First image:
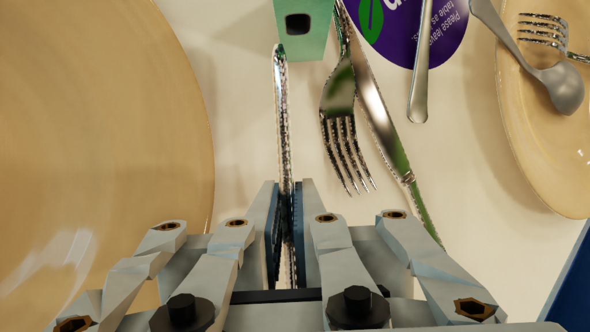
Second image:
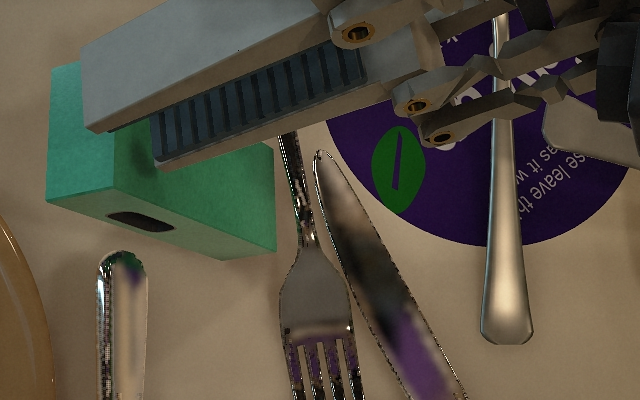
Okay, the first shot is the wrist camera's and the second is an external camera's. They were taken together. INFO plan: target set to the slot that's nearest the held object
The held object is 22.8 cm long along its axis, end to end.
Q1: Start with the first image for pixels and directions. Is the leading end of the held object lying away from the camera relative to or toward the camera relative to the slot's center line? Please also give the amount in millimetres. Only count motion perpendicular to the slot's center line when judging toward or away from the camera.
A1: 2.1 mm away
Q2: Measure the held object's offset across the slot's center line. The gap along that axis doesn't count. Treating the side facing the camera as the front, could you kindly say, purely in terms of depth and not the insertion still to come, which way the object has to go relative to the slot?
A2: Toward the front
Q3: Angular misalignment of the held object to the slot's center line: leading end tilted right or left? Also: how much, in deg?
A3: 1 deg right
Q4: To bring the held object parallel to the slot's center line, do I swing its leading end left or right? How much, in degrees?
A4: 1 deg left
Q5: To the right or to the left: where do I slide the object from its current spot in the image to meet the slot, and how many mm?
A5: To the right, 7.9 mm
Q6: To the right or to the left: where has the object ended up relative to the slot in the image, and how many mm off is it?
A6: To the left, 7.9 mm
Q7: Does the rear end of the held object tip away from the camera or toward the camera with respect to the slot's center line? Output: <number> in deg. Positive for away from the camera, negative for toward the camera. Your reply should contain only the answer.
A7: +1
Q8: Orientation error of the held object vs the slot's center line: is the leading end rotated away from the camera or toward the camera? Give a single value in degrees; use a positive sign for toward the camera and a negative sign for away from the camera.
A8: +1
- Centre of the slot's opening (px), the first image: (298, 25)
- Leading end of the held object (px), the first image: (279, 46)
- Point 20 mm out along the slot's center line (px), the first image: (301, 76)
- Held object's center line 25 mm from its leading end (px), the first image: (282, 110)
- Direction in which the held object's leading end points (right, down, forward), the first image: [-0.05, -1.00, -0.01]
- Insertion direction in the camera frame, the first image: [-0.07, -1.00, 0.00]
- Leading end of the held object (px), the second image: (123, 252)
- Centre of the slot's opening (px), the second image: (143, 222)
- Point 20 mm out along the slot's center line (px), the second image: (142, 293)
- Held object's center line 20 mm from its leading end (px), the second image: (121, 323)
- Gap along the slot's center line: 7.0 mm
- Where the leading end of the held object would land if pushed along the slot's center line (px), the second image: (124, 228)
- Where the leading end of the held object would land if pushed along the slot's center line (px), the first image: (278, 28)
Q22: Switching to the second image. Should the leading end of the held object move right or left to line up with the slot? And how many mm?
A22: 5.1 mm right
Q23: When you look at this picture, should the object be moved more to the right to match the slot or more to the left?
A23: right
